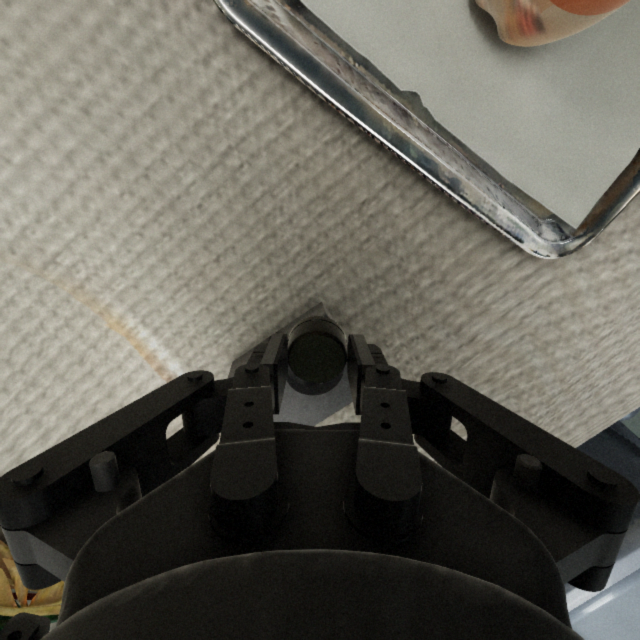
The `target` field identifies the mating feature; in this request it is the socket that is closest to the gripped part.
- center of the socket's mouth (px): (314, 369)
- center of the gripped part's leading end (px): (317, 341)
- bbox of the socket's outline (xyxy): [284, 342, 344, 395]
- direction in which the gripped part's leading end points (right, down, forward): [0.01, -0.43, 0.90]
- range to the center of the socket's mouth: 19.7 cm
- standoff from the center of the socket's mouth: 0.9 cm
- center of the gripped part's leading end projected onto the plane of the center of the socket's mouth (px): (315, 335)

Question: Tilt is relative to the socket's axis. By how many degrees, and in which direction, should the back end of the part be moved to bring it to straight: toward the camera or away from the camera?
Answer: 4°, toward the camera

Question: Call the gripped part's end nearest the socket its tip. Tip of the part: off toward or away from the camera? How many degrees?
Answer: Toward, 4°

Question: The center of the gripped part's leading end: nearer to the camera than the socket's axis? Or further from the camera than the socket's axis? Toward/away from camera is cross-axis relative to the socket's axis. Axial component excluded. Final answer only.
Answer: nearer

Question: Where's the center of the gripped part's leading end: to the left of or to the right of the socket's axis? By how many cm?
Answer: right, 0.5 cm

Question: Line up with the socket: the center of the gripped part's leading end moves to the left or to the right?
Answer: left

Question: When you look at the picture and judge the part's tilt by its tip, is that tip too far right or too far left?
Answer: The tip is too far right.

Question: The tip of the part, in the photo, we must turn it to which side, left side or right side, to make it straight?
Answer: left
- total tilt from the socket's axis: 9 deg
